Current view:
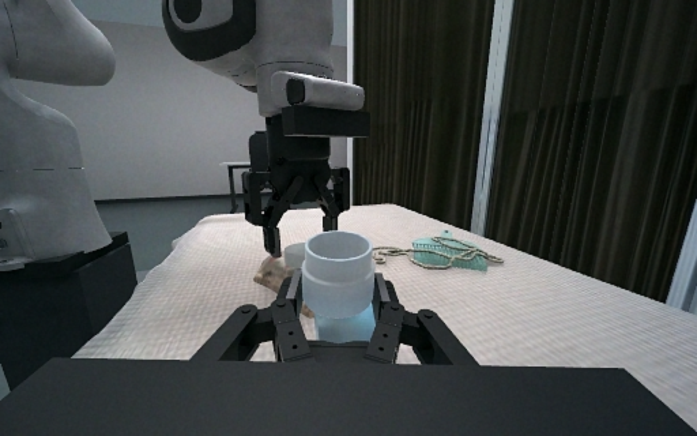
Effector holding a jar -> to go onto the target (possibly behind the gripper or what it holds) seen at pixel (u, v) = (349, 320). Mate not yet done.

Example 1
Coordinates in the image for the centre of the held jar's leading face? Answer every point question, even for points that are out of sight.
(338, 295)
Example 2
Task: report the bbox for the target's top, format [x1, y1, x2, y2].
[314, 300, 390, 344]
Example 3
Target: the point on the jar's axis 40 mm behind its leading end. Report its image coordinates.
(338, 245)
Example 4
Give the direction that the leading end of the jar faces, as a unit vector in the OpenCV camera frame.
[-0.03, 0.93, 0.36]
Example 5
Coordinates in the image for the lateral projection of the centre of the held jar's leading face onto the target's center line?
(348, 286)
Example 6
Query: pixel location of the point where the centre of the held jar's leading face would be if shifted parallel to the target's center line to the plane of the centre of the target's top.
(338, 330)
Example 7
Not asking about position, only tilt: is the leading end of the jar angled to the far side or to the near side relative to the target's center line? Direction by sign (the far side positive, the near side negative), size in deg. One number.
+8
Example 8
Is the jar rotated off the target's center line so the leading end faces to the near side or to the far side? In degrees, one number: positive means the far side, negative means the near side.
+8
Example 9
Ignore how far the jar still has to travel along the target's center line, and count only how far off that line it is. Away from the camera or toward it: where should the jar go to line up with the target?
Away from it
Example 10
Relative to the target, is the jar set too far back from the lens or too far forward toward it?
Too far forward toward the lens, 12.5 mm.
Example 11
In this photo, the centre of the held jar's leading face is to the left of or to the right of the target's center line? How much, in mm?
left, 8.2 mm
